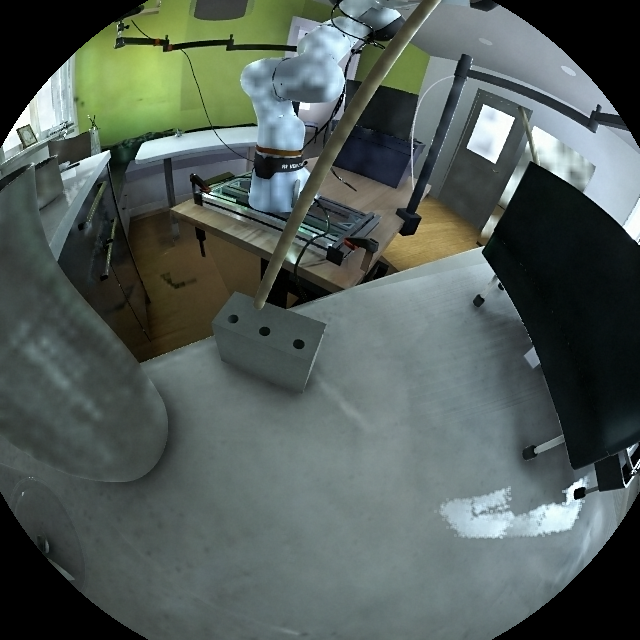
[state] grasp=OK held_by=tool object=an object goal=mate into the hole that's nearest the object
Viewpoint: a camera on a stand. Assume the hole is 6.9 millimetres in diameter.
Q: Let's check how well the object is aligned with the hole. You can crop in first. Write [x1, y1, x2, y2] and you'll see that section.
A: [210, 260, 310, 360]
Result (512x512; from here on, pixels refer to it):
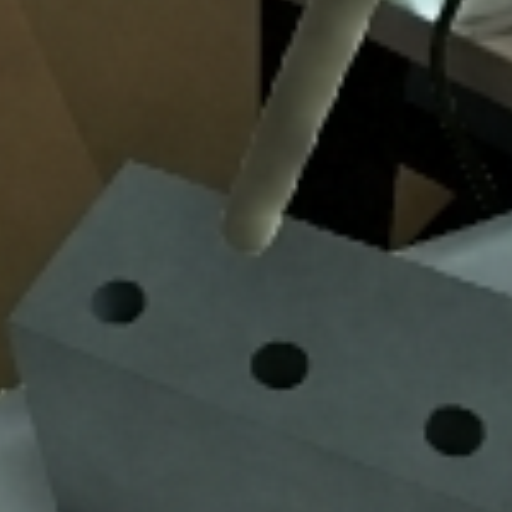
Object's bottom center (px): (241, 240)
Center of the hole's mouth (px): (280, 365)
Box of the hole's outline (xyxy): [250, 340, 309, 389]
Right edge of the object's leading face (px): (267, 246)
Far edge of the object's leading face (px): (240, 221)
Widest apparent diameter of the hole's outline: 59 px
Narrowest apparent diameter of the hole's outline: 49 px
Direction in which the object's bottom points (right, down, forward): [-0.44, 0.67, 0.60]
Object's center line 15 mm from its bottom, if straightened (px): (239, 134)
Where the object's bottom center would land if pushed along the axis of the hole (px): (244, 358)
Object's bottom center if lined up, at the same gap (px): (281, 247)
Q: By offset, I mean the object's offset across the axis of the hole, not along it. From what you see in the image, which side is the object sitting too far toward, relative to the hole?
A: The left
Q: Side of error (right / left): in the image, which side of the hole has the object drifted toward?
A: Left
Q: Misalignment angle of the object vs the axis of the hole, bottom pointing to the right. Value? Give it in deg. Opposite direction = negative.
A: -17
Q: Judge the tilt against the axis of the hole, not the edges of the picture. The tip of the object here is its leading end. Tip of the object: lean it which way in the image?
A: Right
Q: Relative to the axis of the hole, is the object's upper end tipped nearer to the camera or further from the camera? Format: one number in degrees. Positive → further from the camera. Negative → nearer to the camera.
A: 5
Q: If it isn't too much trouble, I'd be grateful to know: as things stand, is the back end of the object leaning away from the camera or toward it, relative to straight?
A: Away
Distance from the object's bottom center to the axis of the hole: 4 mm
